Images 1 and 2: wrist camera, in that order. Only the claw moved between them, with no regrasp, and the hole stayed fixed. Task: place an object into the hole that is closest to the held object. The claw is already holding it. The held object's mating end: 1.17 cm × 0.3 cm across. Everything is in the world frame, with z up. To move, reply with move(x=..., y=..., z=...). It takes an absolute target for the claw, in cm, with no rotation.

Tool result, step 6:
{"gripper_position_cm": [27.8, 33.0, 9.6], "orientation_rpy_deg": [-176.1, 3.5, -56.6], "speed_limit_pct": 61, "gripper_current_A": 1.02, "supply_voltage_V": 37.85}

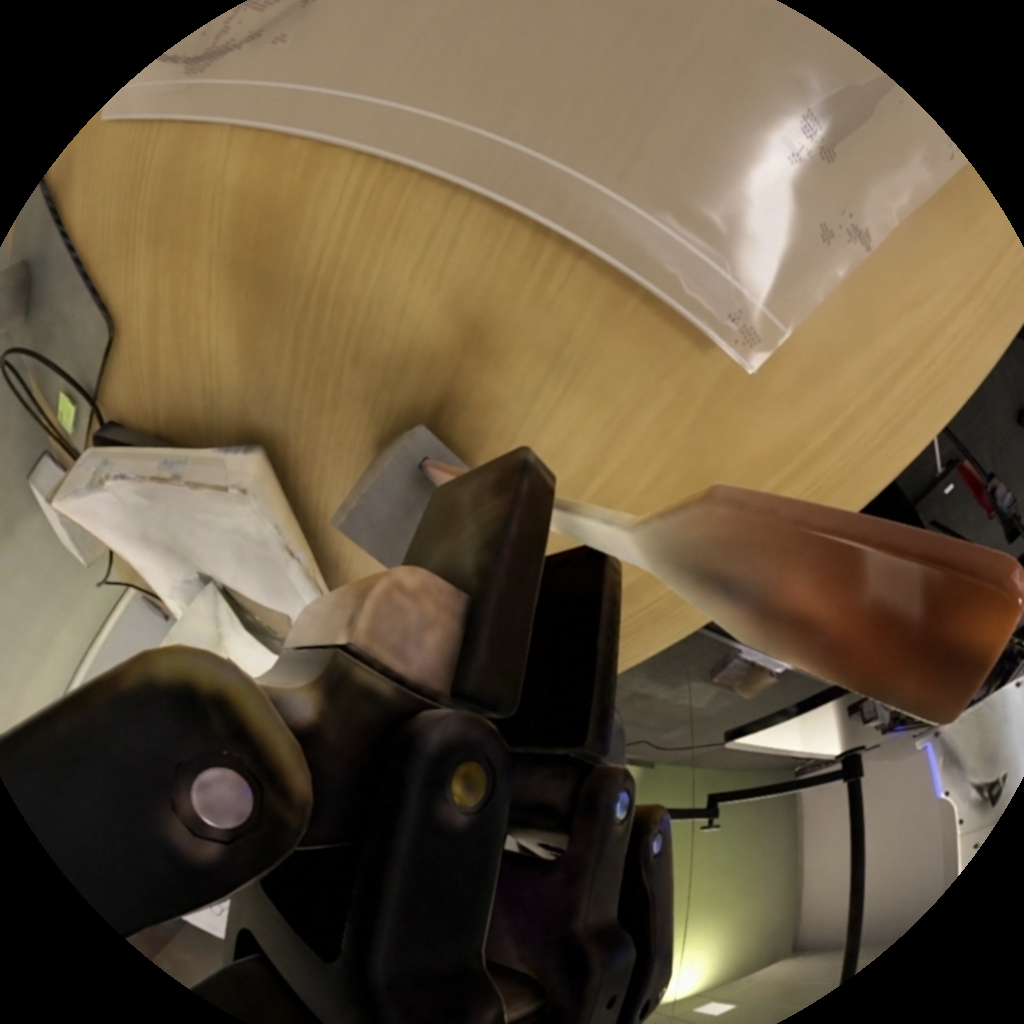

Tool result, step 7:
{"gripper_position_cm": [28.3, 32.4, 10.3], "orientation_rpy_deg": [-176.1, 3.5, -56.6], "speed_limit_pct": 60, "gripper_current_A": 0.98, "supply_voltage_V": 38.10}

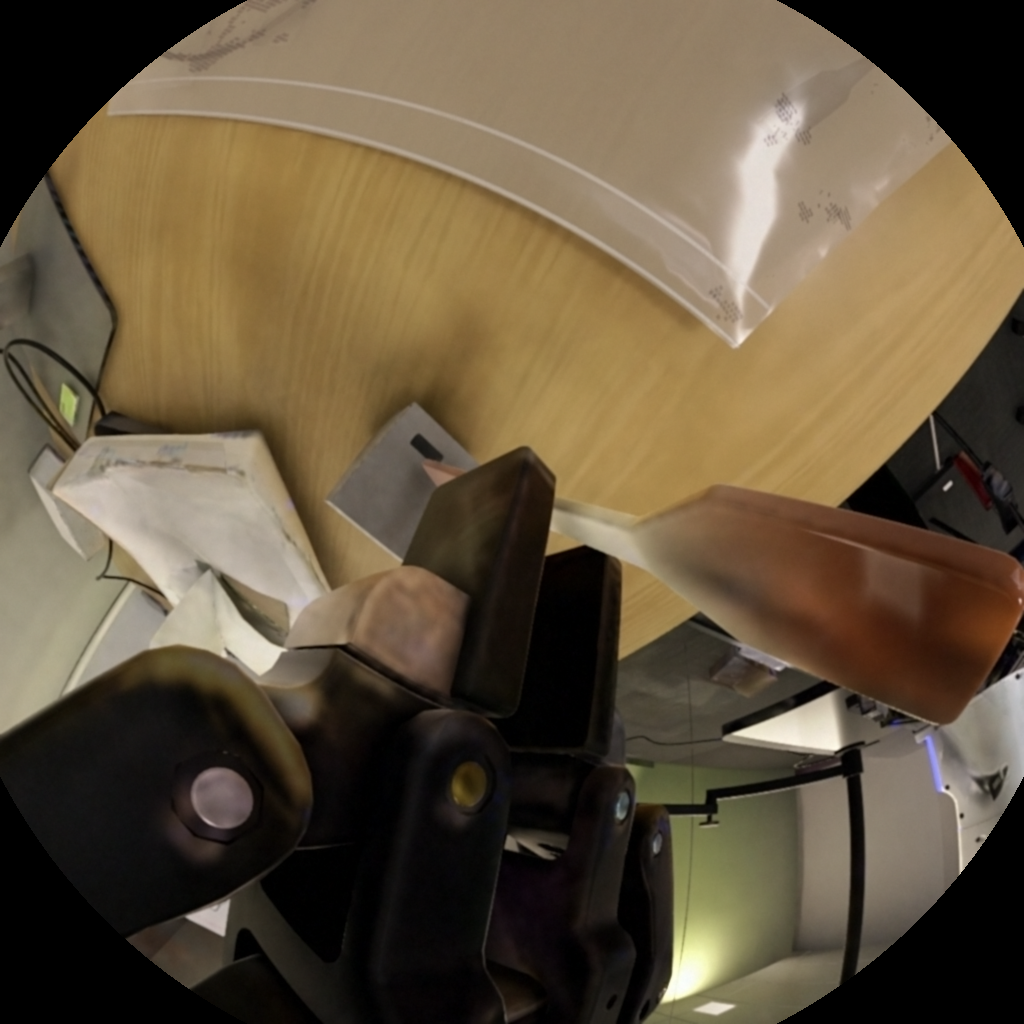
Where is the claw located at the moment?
[28.3, 32.4, 10.3]

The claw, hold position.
move(x=28.3, y=32.4, z=10.3)

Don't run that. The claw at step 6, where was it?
[27.8, 33.0, 9.6]
